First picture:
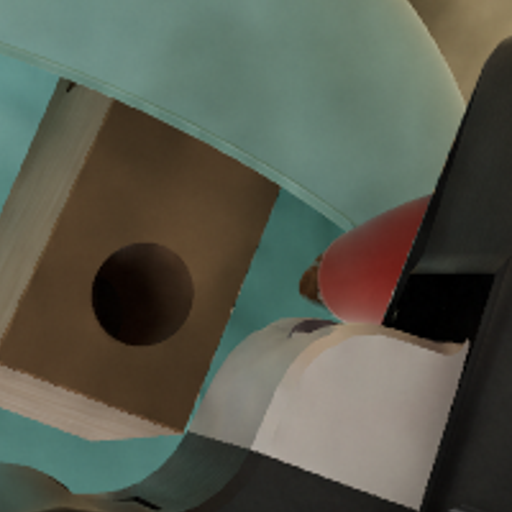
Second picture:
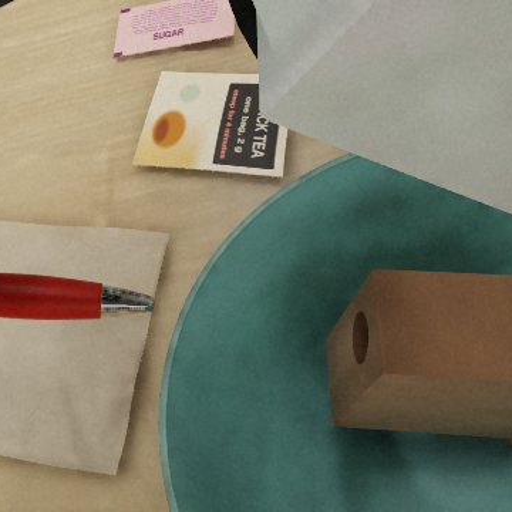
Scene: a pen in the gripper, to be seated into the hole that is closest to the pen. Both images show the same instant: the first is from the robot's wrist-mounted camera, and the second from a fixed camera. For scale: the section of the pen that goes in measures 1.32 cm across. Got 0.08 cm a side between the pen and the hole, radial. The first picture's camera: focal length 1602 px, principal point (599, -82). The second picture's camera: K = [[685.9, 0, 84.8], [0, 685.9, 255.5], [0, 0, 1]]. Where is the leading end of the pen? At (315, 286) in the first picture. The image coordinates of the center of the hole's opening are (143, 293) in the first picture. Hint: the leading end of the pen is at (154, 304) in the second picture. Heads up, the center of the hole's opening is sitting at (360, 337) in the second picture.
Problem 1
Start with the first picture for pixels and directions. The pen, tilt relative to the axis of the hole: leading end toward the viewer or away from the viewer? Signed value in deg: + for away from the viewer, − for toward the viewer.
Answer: 2
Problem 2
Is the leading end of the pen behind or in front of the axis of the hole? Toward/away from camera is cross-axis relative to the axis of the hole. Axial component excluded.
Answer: behind
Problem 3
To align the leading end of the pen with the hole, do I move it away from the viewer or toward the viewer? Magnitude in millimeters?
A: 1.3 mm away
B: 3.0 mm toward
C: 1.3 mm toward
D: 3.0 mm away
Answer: B
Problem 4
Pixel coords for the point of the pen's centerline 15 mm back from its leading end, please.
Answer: (363, 277)
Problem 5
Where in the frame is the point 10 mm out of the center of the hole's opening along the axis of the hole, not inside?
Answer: (163, 287)
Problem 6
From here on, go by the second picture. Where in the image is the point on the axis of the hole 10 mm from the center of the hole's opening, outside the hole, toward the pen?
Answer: (322, 335)
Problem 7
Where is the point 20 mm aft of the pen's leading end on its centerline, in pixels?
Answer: (84, 300)
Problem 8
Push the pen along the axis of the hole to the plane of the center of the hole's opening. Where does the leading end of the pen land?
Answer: (360, 314)
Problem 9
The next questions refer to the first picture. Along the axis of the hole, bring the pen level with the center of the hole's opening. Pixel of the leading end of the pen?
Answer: (172, 325)
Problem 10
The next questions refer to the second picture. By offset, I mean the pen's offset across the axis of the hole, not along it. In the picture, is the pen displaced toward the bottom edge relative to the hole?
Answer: No
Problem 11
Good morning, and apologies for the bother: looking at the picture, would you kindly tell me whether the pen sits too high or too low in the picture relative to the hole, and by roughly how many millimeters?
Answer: Too high, by 6.2 mm
